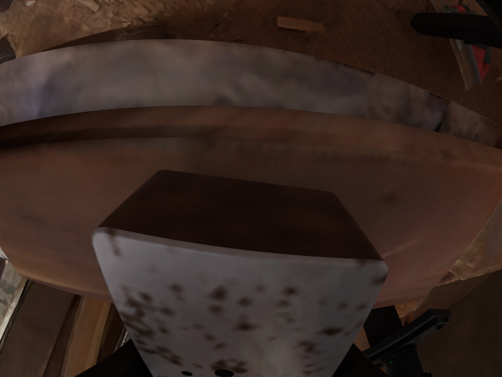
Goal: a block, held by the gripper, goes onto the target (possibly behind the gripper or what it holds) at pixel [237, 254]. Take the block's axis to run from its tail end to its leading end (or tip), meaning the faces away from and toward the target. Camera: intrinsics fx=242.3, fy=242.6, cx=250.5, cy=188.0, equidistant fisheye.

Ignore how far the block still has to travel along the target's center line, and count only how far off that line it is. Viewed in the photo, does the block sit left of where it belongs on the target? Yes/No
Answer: No

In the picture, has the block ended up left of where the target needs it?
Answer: No

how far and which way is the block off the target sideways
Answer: 2.0 mm right

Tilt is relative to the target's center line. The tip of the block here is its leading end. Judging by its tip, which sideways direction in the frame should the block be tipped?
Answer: Left

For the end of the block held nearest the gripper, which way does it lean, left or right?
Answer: left

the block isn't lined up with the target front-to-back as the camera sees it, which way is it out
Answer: back, away from the camera

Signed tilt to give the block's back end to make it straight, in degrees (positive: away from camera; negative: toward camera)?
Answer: +12.2°

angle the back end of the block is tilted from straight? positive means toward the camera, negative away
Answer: +12.2°

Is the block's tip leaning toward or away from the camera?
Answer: It's leaning away from the camera.
